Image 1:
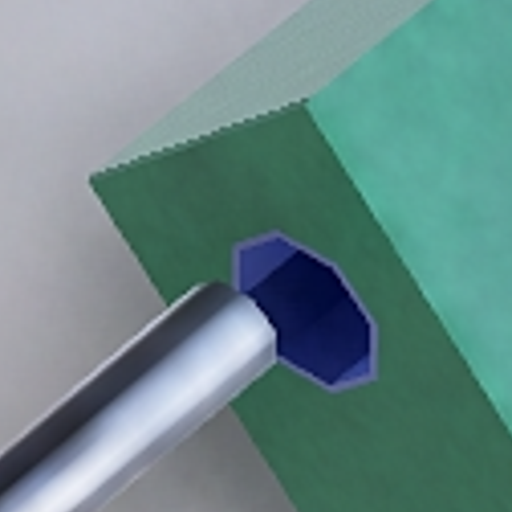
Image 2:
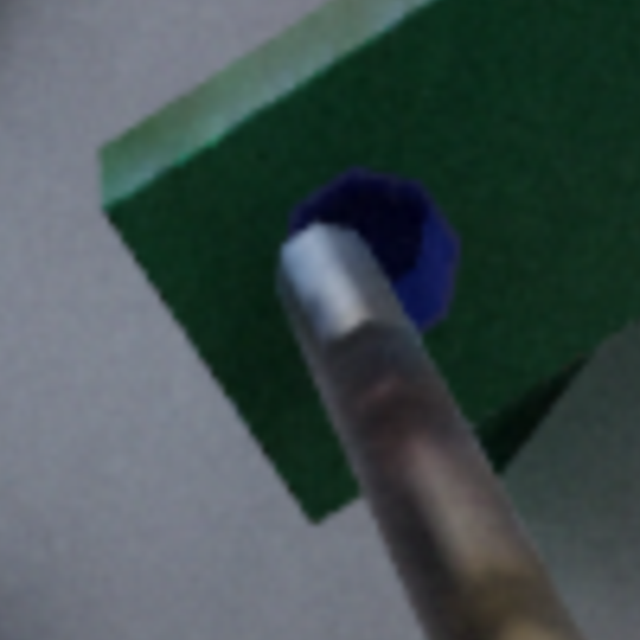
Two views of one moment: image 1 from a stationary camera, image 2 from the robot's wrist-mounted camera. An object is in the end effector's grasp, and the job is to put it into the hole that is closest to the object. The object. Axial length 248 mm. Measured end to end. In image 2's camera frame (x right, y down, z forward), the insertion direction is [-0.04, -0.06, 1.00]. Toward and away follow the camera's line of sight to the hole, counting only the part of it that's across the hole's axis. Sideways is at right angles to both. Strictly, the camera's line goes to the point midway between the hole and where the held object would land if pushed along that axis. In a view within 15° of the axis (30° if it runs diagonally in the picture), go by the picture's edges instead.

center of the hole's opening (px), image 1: (304, 311)
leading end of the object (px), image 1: (240, 320)
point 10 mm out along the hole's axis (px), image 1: (214, 386)
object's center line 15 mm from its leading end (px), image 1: (99, 437)
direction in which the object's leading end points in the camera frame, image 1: [0.66, -0.56, 0.50]
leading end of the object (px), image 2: (326, 276)
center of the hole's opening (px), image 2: (370, 262)
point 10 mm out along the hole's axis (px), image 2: (383, 290)
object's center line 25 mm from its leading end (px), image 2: (369, 364)
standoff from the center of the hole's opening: 6.6 mm
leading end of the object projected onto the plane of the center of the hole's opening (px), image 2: (319, 258)
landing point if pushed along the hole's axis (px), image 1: (300, 270)
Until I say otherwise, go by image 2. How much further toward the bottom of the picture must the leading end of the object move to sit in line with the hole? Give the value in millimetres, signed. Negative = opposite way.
0.4
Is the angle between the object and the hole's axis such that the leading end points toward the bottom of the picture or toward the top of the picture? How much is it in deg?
1° up
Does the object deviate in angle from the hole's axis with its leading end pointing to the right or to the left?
left
